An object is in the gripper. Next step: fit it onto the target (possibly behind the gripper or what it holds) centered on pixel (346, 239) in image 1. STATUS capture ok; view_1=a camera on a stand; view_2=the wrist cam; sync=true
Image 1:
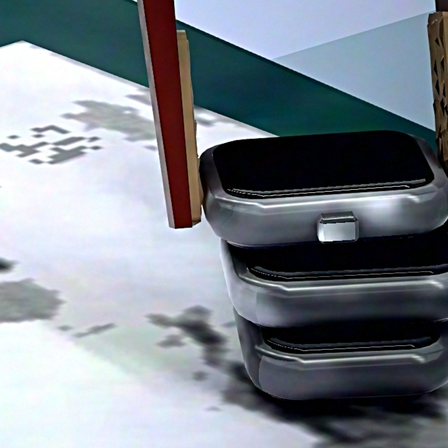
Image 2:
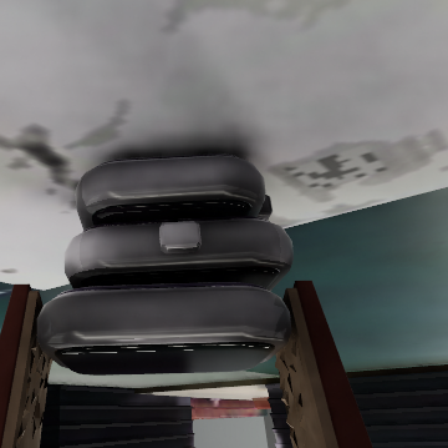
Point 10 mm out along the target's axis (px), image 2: (181, 338)
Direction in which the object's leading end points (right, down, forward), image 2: [-0.02, -0.87, 0.49]
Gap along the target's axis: 1.8 mm
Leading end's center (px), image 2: (160, 297)
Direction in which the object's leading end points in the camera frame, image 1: [0.05, 0.94, 0.33]
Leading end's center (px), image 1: (323, 223)
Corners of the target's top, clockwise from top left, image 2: (75, 279), (288, 268), (256, 304), (92, 312)
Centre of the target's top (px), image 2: (177, 293)

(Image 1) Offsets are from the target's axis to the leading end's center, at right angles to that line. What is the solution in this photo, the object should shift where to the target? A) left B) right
B

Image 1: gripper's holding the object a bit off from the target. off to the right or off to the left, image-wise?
to the left
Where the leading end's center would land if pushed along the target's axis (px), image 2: (159, 290)

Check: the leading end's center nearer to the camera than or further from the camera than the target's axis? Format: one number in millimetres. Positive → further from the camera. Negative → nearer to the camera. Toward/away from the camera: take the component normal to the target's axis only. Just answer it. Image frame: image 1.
4.2

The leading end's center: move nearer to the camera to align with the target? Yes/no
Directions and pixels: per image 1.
Yes
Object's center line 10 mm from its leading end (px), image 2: (162, 344)
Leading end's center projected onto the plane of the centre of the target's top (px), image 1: (323, 231)
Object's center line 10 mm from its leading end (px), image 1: (321, 178)

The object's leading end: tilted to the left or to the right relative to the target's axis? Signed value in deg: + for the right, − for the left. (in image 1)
1

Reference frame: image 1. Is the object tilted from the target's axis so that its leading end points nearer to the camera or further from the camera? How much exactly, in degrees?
2° nearer
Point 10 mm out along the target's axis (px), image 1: (346, 194)
